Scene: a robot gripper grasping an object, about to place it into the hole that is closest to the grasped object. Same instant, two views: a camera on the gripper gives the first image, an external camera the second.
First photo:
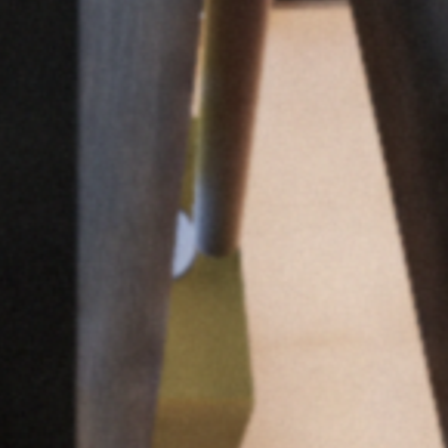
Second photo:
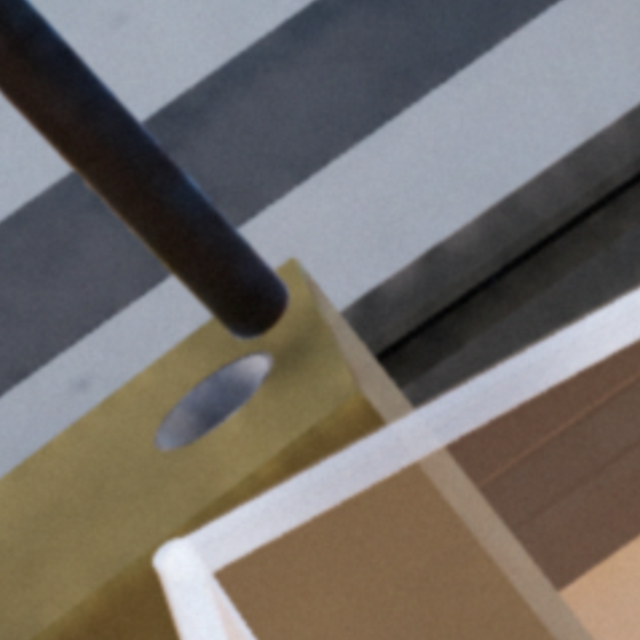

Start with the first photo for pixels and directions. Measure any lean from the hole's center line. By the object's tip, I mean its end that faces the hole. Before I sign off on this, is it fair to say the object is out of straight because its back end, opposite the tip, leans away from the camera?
No
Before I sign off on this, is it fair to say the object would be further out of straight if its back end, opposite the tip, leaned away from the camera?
No
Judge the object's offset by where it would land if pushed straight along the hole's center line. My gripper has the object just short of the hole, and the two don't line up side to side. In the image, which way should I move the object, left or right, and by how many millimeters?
Left, 6 mm
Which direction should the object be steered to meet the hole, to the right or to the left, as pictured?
It should be steered to the left.
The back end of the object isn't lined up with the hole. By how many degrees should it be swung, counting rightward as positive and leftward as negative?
+4°
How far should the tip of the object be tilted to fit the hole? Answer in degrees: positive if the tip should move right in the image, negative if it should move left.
-4°
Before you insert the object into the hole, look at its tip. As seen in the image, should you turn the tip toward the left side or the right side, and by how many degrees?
The left side, 4 degrees
